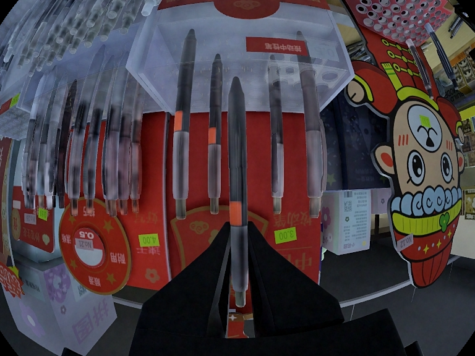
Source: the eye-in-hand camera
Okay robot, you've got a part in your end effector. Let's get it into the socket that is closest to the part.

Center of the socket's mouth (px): (235, 70)
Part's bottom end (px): (235, 77)
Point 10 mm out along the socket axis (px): (235, 82)
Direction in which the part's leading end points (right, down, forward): [-0.02, -1.00, 0.05]
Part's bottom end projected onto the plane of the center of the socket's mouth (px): (235, 65)
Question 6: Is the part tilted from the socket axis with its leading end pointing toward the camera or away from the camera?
Toward
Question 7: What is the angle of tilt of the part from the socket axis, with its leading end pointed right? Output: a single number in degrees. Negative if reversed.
-0.5
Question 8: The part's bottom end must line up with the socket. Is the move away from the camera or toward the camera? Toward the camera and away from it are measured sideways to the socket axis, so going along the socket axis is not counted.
Away
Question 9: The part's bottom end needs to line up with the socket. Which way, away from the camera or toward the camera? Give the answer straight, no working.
Away
